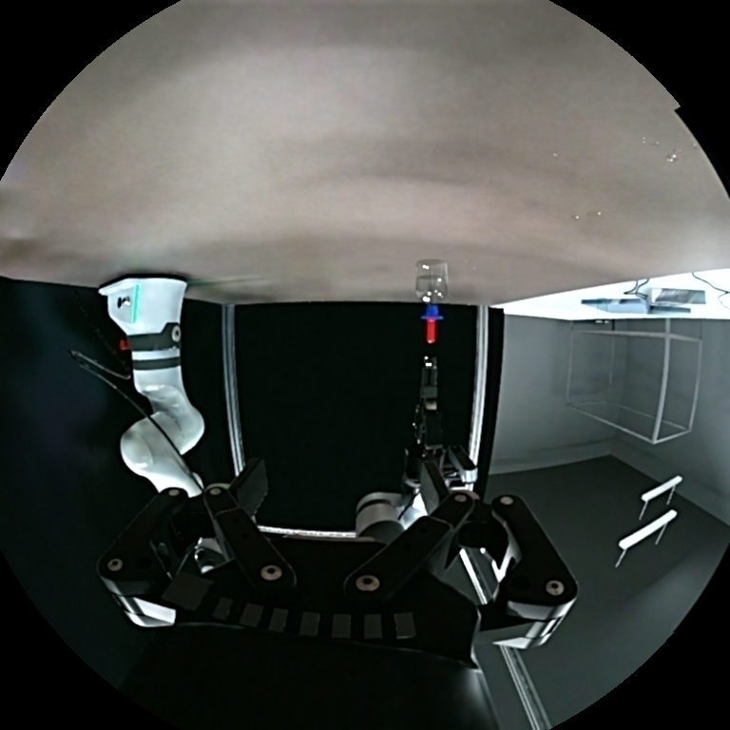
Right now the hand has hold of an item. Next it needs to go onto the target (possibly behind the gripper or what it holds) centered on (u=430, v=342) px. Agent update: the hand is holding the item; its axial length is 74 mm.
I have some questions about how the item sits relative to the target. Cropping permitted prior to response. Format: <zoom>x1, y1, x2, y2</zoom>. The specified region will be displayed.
<zoom>390, 290, 490, 390</zoom>
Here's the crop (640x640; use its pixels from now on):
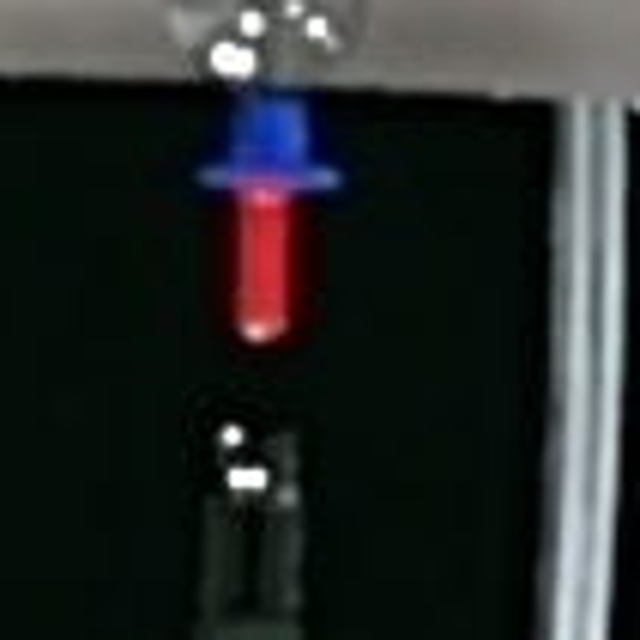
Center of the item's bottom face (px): [256, 433]
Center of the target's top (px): [261, 335]
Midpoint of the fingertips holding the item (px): [246, 605]
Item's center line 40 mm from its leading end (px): [251, 575]
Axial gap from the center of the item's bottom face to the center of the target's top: 27 mm
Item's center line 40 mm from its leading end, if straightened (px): [251, 575]
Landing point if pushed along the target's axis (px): [259, 335]
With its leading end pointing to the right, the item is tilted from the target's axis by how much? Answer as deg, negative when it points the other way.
0
